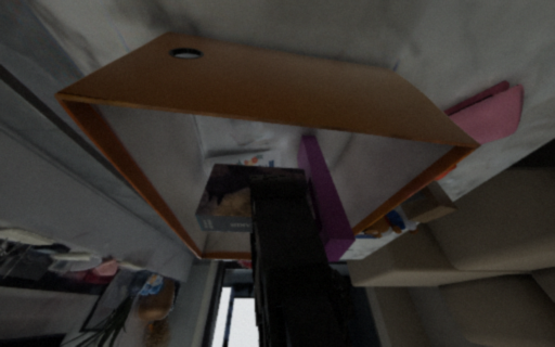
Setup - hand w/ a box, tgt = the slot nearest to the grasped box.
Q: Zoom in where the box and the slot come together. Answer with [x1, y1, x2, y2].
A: [180, 100, 370, 290]
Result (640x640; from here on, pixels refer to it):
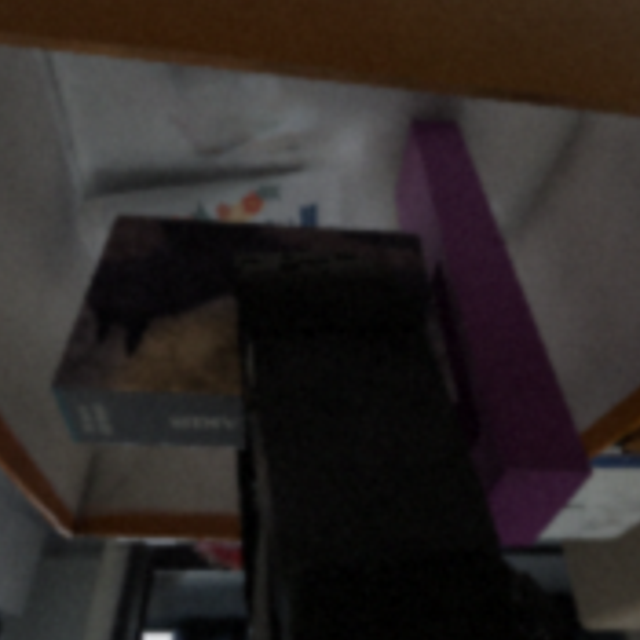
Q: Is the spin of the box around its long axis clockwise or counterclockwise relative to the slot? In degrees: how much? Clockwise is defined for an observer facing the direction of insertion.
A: 2° clockwise
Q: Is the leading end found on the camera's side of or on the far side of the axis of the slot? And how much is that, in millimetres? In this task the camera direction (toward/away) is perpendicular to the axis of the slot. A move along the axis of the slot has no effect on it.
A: Hard to tell from this view: somewhere between 10.0 mm to the camera's side and 4.0 mm to the far side. A closer look or another angle would help.
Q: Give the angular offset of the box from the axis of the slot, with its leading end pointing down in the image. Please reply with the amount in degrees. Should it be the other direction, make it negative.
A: -1
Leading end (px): (426, 332)
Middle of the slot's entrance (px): (445, 360)
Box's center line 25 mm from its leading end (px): (334, 328)
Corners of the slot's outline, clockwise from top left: (438, 256), (481, 431), (453, 484), (421, 312)
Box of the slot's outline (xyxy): [421, 256, 481, 484]
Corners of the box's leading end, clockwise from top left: (420, 231), (460, 400), (435, 452), (404, 286)
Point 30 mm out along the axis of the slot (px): (336, 354)
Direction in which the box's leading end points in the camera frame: [0.99, 0.06, 0.10]
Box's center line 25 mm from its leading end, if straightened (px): (334, 327)
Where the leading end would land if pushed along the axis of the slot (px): (450, 334)
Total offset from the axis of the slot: 8.1 mm
